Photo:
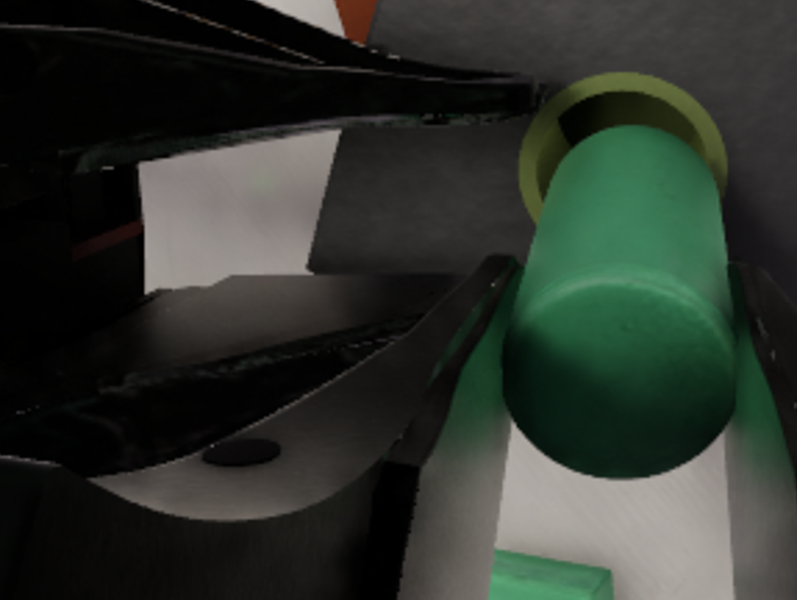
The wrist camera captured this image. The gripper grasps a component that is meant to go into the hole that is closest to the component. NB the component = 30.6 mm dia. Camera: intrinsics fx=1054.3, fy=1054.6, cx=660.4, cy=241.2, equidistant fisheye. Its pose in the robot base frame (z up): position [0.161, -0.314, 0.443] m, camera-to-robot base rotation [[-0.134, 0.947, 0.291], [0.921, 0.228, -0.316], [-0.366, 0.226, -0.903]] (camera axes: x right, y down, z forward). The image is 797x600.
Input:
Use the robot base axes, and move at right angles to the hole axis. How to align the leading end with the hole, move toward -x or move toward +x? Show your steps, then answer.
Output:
Move to the right ≈ -2.3 mm, along [-0.05, 0.92, -0.38]
Move away from the viewer ≈ -3.7 mm, along [0.99, -0.02, -0.17]
x: -2.3 × -0.05 + -3.7 × 0.99 = -3.5 mm
=> -x
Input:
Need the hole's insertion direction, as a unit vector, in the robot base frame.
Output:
[-0.16, -0.38, -0.91]
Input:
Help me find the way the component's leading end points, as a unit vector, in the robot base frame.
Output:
[-0.09, -0.38, -0.92]
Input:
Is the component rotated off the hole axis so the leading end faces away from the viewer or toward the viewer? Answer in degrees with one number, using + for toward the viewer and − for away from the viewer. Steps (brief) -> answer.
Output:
If it were straight, the component would be seen about 25° from end-on
It's seen about 21° from end-on
Its tail end leans 25 - 21 = 4° toward the viewer, so its leading end points away from the viewer
=> -4
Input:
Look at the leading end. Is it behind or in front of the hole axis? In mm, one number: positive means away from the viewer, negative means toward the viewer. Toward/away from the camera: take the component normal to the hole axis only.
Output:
3.7
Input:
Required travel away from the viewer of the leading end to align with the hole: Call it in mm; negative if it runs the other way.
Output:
-3.7
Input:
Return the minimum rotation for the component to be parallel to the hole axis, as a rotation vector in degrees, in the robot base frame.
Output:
[-1, 4, -2]
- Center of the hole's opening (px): (622, 173)
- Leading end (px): (632, 206)
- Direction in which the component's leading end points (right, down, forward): [0.00, -0.38, 0.92]
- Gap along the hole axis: 5.4 mm
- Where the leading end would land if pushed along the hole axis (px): (633, 193)
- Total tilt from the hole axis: 4°
